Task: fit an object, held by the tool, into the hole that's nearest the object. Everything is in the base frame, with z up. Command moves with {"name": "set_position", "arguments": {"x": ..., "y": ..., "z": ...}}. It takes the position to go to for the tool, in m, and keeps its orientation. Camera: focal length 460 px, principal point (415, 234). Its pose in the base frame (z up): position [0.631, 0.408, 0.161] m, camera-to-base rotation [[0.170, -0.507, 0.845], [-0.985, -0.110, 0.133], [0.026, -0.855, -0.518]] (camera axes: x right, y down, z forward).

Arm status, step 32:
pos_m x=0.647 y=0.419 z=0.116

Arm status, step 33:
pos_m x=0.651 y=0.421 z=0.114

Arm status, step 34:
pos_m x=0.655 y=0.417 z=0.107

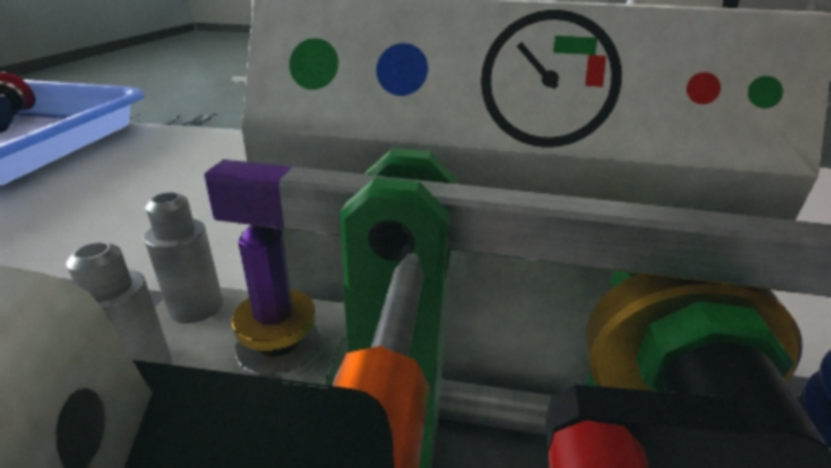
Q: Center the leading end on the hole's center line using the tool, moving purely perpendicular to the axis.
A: {"name": "set_position", "arguments": {"x": 0.655, "y": 0.423, "z": 0.107}}
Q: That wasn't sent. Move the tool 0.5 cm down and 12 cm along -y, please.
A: {"name": "set_position", "arguments": {"x": 0.655, "y": 0.297, "z": 0.102}}
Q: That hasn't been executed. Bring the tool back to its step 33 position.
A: {"name": "set_position", "arguments": {"x": 0.651, "y": 0.421, "z": 0.114}}
